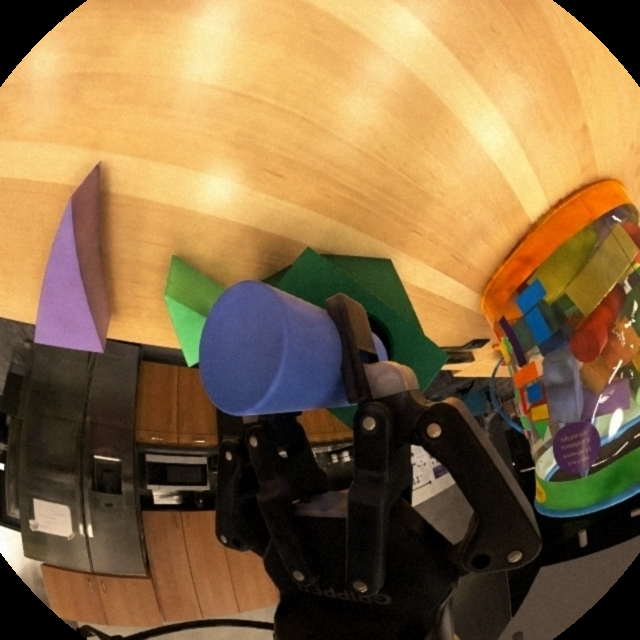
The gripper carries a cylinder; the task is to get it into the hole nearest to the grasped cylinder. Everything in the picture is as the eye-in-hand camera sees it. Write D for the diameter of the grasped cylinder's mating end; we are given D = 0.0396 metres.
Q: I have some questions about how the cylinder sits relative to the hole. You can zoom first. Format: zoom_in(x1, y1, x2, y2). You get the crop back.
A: zoom_in(180, 180, 500, 500)
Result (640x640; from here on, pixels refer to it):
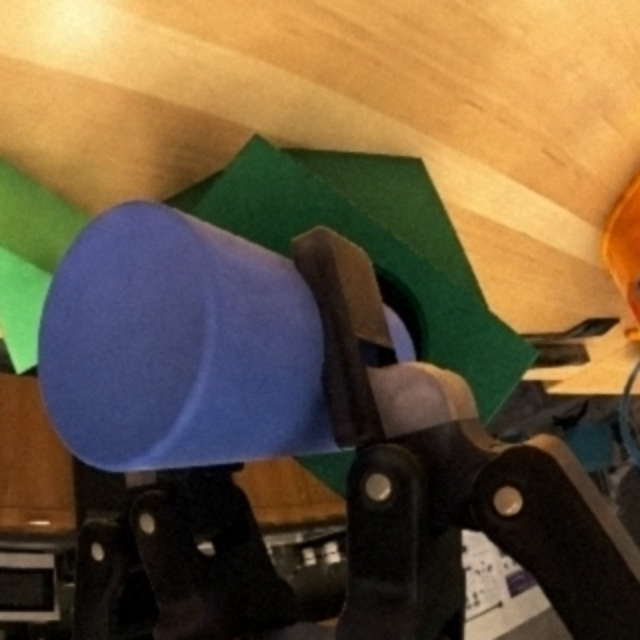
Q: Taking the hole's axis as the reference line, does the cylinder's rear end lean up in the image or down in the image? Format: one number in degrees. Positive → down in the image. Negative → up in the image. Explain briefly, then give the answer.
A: Leading end at (343, 370)
50 mm back along its center line: (217, 346)
If it were straight, that would be at (339, 376)
The difference has a component of 29.9 px up in the image
At about 5.99 px/mm, that's 29.9 / 5.99 = 5.0 mm
Its rear end leans asin(5.0 / 50) = 6° that way, so its leading end points down in the image
Answer: -6
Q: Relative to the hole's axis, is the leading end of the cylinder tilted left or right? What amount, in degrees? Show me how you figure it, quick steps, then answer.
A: Leading end at (343, 370)
50 mm back along its center line: (217, 346)
If it were straight, that would be at (339, 376)
The difference has a component of 126.5 px left
At about 5.96 px/mm, that's 126.5 / 5.96 = 21.2 mm
Its rear end leans asin(21.2 / 50) = 25° that way, so its leading end points right
Answer: Right, 25°
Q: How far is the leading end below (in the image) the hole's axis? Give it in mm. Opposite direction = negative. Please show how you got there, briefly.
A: Leading end at (343, 370), hole at (348, 340)
Gap along the axis ≈ 8.9 mm
Pushed straight in, it lands at (344, 369)
Its miss has a component of 29.1 px down in the image
Scale that way ≈ 3.73 px/mm
Offset = 29.1 / 3.73 = 7.8 mm
Answer: 7.8
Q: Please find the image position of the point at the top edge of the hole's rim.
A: (346, 259)
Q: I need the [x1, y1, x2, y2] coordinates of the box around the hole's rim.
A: [267, 259, 428, 423]
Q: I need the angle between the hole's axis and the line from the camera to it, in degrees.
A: 2°
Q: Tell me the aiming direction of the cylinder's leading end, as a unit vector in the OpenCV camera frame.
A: [0.54, 0.22, 0.81]
